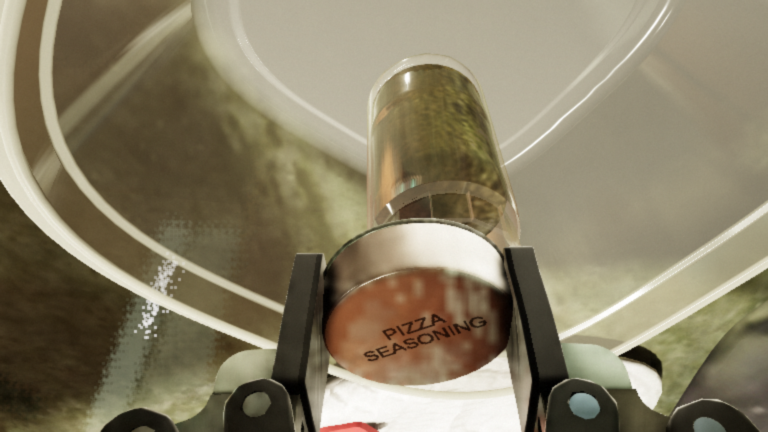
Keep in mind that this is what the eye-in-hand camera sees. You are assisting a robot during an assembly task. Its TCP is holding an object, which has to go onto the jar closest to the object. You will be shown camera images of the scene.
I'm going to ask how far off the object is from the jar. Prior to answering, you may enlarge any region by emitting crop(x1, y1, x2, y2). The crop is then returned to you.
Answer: crop(230, 20, 620, 410)
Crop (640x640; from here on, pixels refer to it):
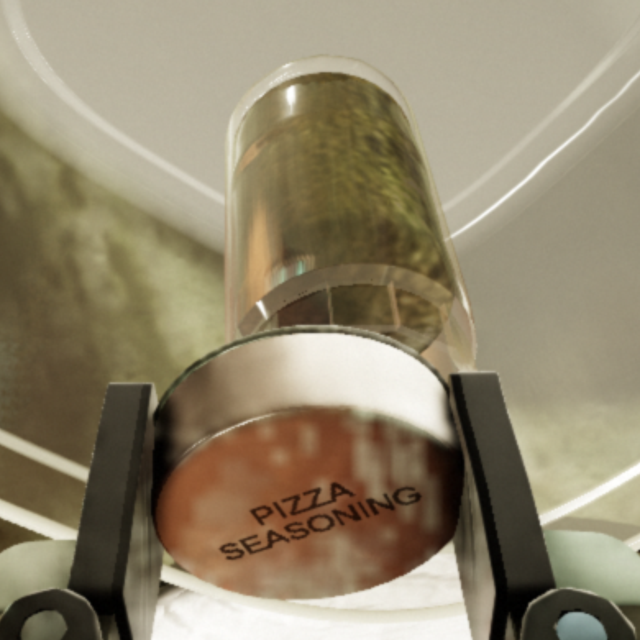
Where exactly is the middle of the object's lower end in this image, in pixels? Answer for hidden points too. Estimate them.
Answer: [302, 434]
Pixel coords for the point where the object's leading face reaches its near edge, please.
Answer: [286, 322]
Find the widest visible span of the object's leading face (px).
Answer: 307 px
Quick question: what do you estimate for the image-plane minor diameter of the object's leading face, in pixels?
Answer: 203 px
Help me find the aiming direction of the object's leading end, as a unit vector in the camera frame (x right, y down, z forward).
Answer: [-0.04, -0.67, 0.74]
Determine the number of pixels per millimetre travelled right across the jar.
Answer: 6.5
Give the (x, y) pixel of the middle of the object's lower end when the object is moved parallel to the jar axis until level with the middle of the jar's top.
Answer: [300, 401]
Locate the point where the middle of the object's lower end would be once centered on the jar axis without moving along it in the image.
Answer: [364, 449]
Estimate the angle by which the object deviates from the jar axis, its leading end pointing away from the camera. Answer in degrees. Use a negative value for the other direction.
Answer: -1
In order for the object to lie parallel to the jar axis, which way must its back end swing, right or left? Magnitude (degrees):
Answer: left, 1°
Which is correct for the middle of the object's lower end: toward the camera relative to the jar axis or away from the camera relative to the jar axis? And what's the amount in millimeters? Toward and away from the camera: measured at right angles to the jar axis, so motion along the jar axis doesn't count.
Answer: toward, 4.6 mm
